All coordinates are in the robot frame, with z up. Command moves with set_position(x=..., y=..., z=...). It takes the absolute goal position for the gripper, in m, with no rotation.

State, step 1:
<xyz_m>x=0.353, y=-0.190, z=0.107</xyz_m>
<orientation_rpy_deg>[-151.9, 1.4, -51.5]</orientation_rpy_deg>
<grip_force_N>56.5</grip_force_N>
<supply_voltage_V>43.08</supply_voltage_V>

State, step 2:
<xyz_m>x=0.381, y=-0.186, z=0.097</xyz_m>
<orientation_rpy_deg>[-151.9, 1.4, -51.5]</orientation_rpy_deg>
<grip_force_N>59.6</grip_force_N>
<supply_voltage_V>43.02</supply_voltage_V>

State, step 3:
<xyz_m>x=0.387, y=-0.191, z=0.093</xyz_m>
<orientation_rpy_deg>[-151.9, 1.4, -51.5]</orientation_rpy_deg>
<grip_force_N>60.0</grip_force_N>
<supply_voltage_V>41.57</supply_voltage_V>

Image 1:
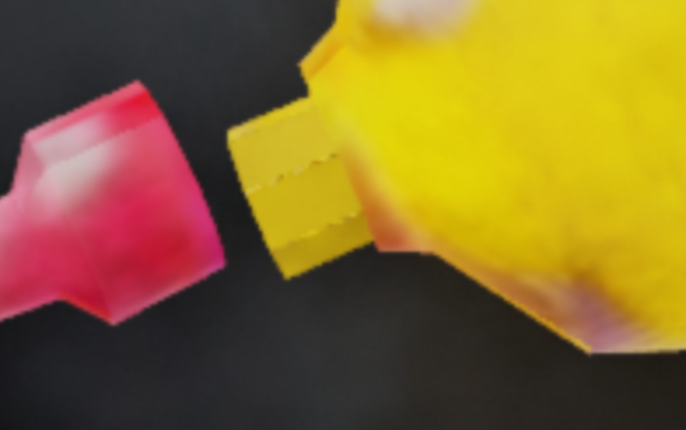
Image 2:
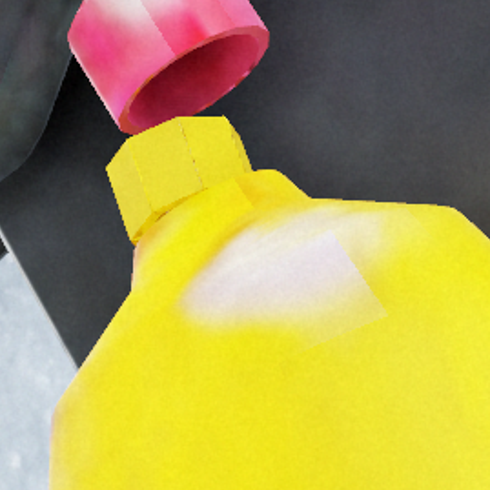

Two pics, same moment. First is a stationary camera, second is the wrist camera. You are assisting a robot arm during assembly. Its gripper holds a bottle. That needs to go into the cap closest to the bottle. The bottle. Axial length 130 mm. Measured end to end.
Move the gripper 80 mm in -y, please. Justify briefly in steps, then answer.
Now at x=0.387, y=-0.191, z=0.093
Move by x=0.000, y=-0.080, z=0.000
x: 0.387 + 0.000 = 0.387
y: -0.191 - 0.080 = -0.271
z: 0.093 + 0.000 = 0.093
=> set_position(x=0.387, y=-0.271, z=0.093)
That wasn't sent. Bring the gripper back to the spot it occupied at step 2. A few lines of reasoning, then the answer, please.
Now at x=0.387, y=-0.191, z=0.093
Move by x=-0.006, y=0.005, z=0.004
x: 0.387 - 0.006 = 0.381
y: -0.191 + 0.005 = -0.186
z: 0.093 + 0.004 = 0.097
=> set_position(x=0.381, y=-0.186, z=0.097)
